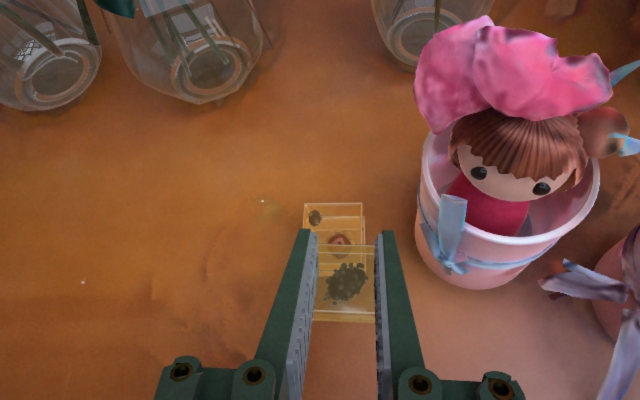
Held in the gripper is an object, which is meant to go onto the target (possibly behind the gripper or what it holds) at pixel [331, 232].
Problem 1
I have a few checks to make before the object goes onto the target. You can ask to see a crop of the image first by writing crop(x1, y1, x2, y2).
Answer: crop(190, 90, 500, 400)
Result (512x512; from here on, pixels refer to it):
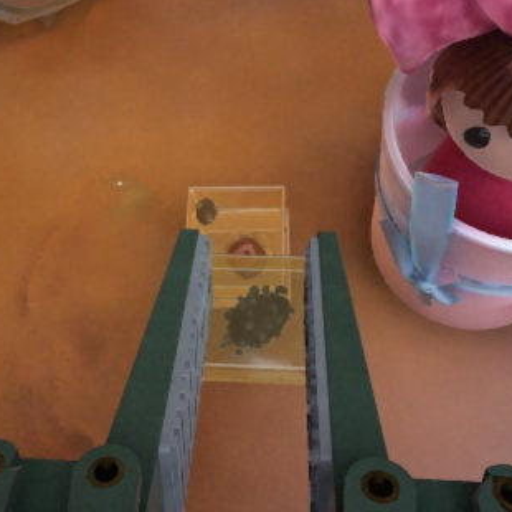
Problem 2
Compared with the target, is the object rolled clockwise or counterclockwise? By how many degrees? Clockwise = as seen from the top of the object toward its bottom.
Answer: 0°
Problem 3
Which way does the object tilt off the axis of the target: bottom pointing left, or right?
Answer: Left
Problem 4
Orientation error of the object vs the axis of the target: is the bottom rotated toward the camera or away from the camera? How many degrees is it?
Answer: 0°
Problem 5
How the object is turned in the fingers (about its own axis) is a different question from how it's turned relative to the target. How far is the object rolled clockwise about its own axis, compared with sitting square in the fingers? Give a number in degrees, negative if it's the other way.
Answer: 0
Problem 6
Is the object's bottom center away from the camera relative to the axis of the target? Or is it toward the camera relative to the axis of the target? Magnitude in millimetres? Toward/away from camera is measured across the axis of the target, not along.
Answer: 27 mm toward
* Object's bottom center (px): (258, 324)
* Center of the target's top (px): (234, 235)
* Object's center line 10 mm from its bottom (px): (257, 315)
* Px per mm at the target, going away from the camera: 3.2
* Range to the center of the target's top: 20.9 cm
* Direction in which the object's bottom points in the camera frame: [0.08, 0.42, 0.90]
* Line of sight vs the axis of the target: 20°
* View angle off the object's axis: 14°
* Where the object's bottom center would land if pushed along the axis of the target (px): (258, 325)
